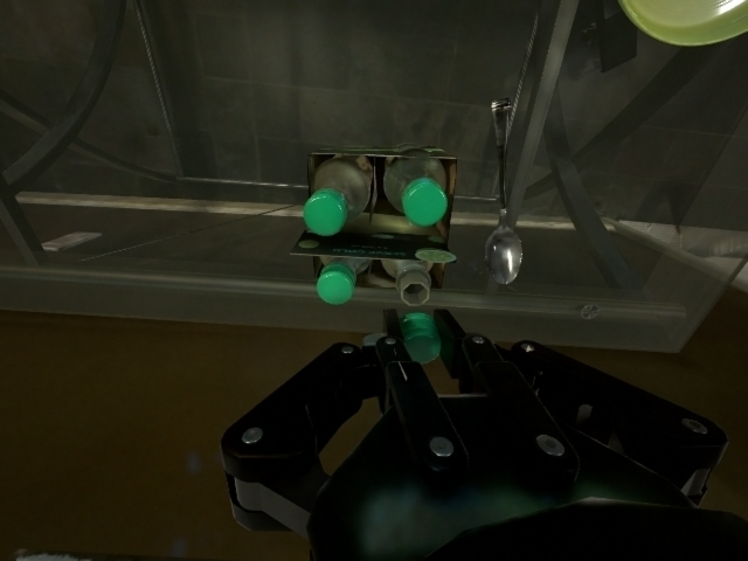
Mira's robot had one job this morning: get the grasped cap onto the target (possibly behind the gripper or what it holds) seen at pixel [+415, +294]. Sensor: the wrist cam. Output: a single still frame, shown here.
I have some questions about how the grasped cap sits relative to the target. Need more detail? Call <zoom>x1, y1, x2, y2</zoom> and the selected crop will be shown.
<zoom>360, 250, 480, 370</zoom>
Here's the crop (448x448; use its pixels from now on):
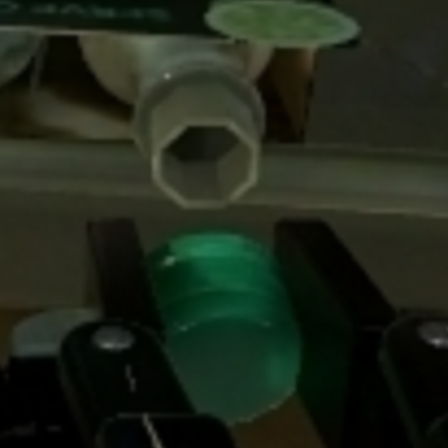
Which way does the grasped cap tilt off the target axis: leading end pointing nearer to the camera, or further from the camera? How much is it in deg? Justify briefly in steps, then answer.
If it were straight, the grasped cap would be seen about 38° from end-on
It's seen about 48° from end-on
Its back end leans 48 - 38 = 10° further from the camera, so its leading end points nearer to the camera
Final answer: 10 degrees nearer
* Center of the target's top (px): (205, 164)
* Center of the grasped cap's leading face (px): (201, 289)
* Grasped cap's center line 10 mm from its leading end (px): (211, 339)
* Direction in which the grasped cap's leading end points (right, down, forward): [-0.04, -0.61, 0.79]
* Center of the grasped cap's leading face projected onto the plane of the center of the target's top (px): (184, 169)
